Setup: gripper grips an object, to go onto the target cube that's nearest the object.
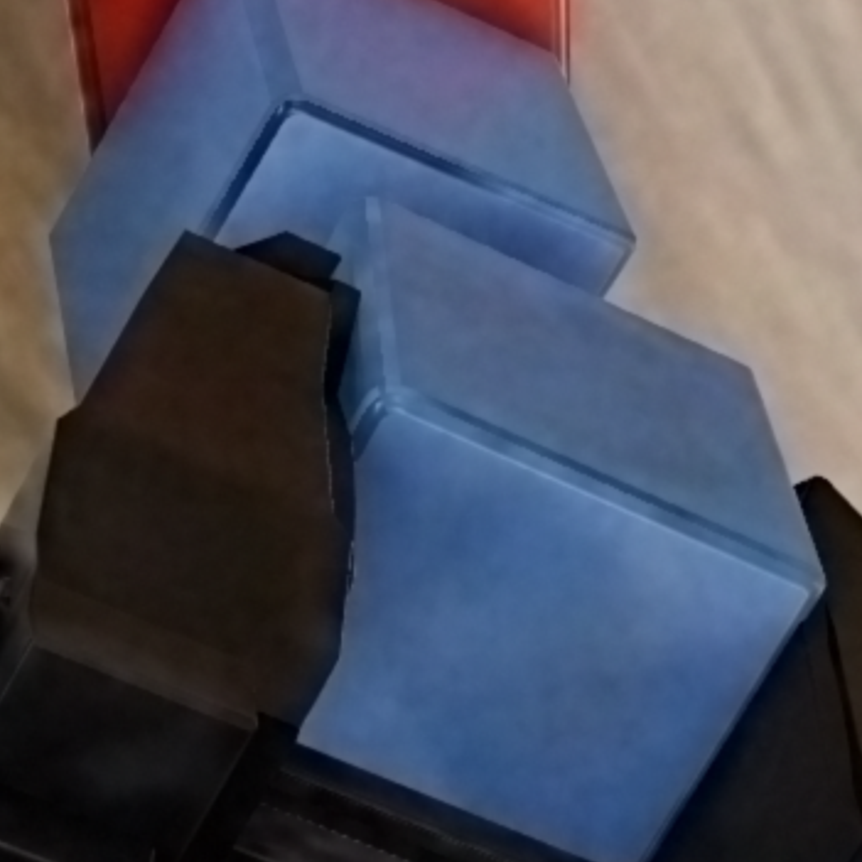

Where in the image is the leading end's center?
(455, 466)
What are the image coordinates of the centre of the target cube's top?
(360, 344)
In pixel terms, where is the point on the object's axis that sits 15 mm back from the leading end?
(471, 573)
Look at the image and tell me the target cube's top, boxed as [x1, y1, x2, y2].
[76, 87, 646, 575]
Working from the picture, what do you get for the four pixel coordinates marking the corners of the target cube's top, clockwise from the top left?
(283, 87), (646, 244), (430, 575), (76, 443)
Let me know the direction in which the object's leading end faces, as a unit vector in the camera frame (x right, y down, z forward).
[-0.06, -0.43, 0.90]
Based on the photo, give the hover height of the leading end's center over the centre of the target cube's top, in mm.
12.7
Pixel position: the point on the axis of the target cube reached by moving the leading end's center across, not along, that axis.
(389, 445)
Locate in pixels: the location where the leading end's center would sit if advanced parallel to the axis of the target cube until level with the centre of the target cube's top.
(424, 364)
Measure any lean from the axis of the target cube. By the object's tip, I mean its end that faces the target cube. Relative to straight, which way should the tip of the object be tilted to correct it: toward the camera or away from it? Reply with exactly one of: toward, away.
toward
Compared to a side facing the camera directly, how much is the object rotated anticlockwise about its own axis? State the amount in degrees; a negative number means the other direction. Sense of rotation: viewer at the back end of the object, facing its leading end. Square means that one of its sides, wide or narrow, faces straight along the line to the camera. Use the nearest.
-35.3
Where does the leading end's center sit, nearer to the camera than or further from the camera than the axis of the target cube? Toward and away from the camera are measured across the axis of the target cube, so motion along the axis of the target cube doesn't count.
Further
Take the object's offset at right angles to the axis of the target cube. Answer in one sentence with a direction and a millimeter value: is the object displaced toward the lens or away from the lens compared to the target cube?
It is displaced 3.1 mm away from the lens.
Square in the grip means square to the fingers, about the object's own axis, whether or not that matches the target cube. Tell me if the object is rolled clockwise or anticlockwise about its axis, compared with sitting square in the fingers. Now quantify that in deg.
0.4° clockwise
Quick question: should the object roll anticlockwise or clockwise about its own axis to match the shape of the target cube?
Clockwise
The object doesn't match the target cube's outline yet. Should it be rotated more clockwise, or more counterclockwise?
It should be rotated more clockwise.
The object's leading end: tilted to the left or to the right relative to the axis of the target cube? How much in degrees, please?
3.8° right
